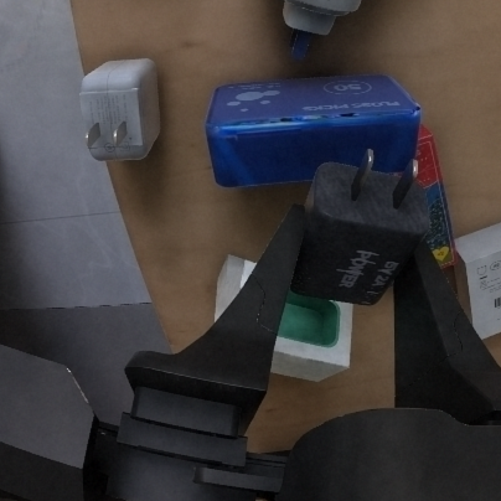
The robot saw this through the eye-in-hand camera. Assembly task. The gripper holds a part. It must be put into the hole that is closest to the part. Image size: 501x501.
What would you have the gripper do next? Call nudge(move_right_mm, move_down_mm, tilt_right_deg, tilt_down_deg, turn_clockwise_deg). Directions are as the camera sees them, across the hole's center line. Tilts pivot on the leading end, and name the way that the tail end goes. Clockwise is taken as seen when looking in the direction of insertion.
nudge(10.8, -4.4, 11, 6, 1)
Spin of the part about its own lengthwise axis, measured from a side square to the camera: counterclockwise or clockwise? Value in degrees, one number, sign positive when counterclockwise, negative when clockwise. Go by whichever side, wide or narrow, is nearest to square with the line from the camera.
21
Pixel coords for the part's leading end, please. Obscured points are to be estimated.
(333, 275)
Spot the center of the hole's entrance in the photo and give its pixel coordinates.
(302, 316)
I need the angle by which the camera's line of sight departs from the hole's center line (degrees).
29
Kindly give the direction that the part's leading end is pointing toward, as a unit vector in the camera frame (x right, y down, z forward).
[-0.27, 0.65, 0.71]
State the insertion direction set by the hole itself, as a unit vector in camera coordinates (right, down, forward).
[-0.45, 0.52, 0.72]
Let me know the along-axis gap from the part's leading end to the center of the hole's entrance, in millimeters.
56
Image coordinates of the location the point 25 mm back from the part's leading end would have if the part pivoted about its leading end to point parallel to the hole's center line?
(368, 246)
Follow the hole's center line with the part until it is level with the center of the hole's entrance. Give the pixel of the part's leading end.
(280, 321)
